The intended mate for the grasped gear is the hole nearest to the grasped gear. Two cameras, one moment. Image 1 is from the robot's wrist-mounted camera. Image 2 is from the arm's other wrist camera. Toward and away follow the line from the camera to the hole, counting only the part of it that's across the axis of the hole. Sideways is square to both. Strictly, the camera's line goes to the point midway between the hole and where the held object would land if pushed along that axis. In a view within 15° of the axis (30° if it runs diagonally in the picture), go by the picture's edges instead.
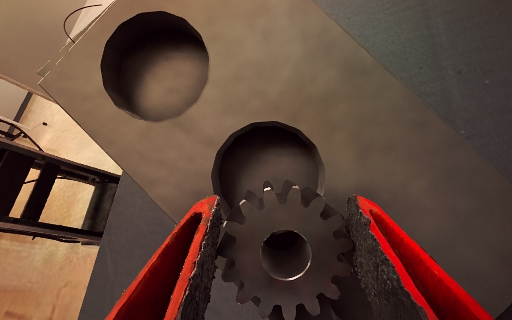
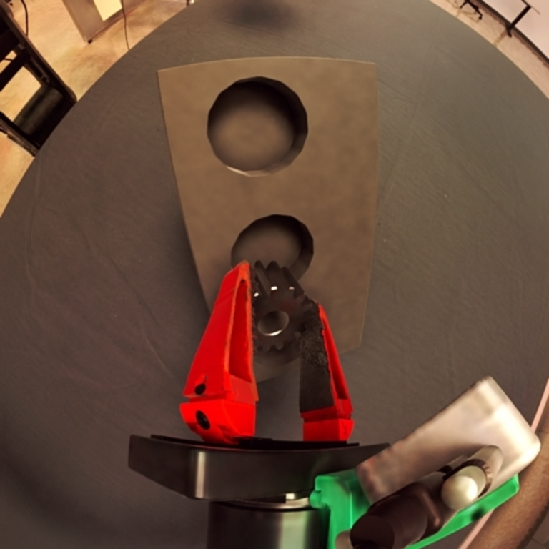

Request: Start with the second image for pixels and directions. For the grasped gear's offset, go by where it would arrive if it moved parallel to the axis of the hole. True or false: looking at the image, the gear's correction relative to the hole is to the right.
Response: True
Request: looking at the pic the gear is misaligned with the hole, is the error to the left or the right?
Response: to the left
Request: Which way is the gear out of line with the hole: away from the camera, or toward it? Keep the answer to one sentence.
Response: It is out of line away from the camera.
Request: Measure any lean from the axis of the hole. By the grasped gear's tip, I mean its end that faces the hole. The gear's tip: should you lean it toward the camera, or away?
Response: away
